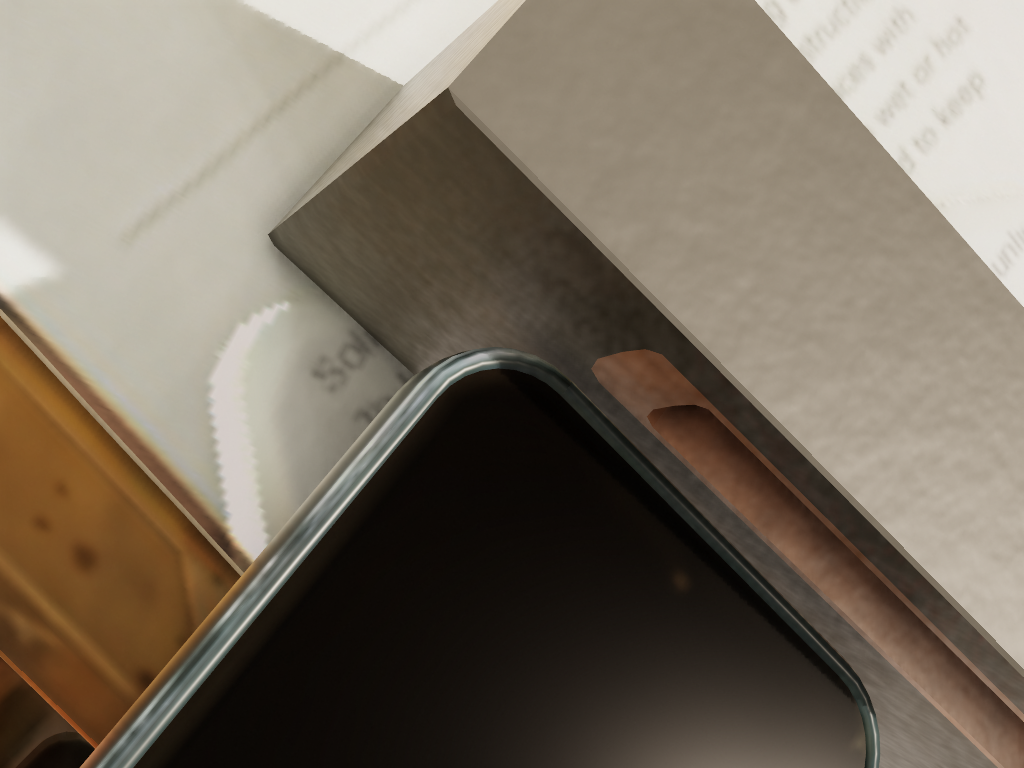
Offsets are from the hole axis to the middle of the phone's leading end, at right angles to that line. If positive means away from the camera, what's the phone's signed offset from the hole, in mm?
-2 mm

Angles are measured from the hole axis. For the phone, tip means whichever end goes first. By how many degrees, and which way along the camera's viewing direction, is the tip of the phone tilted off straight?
5° away from the camera

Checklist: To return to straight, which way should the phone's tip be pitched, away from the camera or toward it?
The tip should be pitched 5° toward the camera.

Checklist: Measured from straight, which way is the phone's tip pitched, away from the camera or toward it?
The tip is pitched 5° away from the camera.

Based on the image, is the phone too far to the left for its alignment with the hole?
Yes

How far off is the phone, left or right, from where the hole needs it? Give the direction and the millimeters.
27 mm left
